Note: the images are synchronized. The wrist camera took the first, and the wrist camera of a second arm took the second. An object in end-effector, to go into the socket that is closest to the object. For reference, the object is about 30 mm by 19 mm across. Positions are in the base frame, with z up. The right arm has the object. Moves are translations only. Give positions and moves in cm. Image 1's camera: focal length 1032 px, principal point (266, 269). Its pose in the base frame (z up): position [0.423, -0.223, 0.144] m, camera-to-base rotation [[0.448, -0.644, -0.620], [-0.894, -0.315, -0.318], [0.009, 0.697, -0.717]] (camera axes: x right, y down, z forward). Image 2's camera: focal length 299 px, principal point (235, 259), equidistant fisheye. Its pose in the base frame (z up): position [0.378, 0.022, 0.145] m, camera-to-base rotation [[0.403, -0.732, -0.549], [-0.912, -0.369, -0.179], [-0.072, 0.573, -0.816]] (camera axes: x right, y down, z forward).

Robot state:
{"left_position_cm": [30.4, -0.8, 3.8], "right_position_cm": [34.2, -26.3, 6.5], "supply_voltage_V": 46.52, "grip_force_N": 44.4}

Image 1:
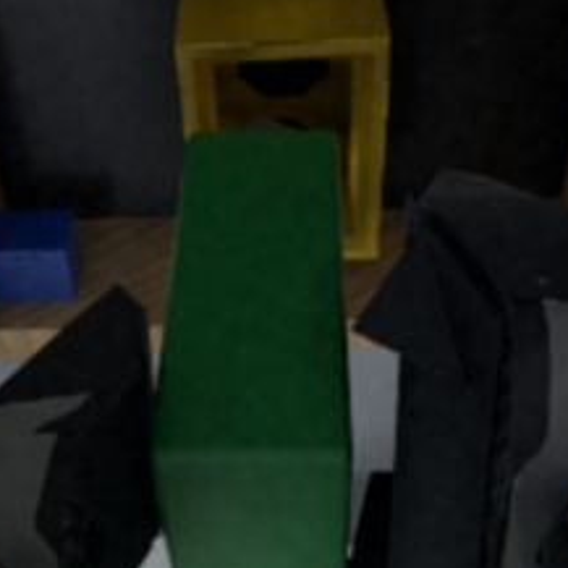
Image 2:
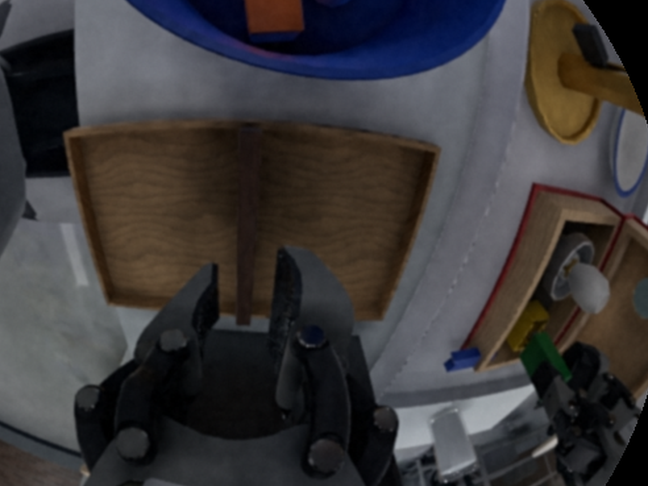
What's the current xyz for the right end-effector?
[34.2, -26.3, 6.5]

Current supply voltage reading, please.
46.52 V
